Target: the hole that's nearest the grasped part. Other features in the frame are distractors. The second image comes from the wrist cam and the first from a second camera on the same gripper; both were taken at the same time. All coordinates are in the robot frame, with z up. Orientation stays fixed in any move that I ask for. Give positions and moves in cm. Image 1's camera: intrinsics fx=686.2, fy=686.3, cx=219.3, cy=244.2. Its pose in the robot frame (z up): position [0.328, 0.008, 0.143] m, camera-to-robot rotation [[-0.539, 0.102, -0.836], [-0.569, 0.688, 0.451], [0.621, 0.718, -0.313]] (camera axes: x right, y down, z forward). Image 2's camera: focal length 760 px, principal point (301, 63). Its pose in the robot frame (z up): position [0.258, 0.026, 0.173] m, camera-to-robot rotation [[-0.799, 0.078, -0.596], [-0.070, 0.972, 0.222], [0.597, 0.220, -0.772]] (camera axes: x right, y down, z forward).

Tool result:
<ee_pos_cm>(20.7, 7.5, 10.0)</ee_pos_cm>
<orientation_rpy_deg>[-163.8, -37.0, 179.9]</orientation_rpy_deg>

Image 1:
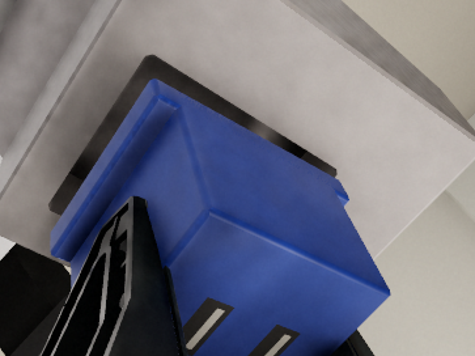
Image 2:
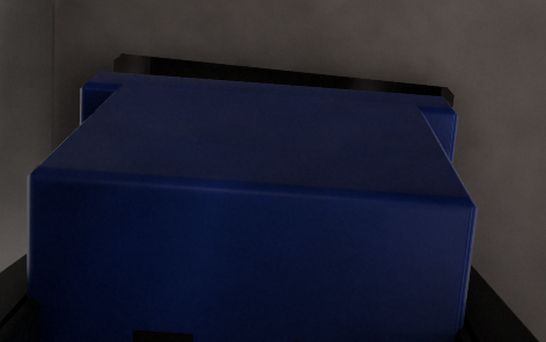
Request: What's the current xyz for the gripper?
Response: (20.7, 7.5, 10.0)
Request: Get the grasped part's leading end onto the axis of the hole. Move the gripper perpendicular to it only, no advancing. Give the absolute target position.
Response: (20.7, 7.6, 10.0)
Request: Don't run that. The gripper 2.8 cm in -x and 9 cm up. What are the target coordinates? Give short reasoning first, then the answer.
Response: Now at (20.7, 7.5, 10.0)
Move by (-2.8, 0.0, 9.0)
x: 20.7 - 2.8 = 17.9
y: 7.5 + 0.0 = 7.5
z: 10.0 + 9.0 = 19.0
Answer: (17.9, 7.5, 19.0)
